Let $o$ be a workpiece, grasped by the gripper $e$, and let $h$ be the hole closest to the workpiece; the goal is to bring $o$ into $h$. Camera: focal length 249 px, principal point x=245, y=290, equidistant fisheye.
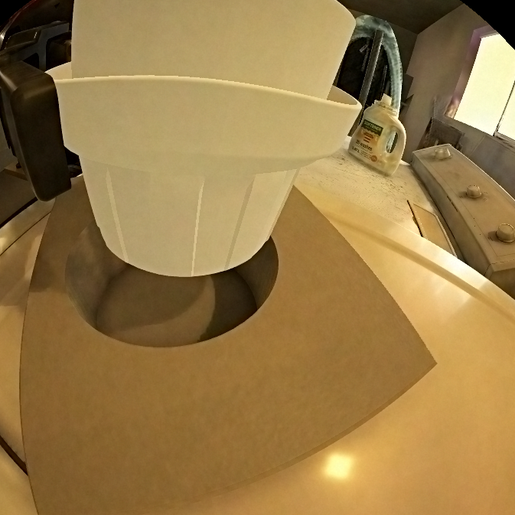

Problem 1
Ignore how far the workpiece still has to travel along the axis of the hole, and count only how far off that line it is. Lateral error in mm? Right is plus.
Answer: 5.5 mm

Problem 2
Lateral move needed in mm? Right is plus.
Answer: -5.5 mm

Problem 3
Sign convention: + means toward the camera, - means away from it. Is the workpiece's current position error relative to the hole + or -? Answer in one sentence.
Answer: The error is -.

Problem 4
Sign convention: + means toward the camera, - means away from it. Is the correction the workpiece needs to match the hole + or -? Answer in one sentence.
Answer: The correction is +.

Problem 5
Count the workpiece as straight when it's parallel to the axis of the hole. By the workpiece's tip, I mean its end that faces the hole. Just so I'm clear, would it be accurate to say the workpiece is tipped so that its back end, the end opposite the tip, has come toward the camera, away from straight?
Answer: Yes

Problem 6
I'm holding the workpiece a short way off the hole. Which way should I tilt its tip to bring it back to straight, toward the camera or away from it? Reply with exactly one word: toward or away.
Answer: toward

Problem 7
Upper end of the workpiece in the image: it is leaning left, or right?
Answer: right
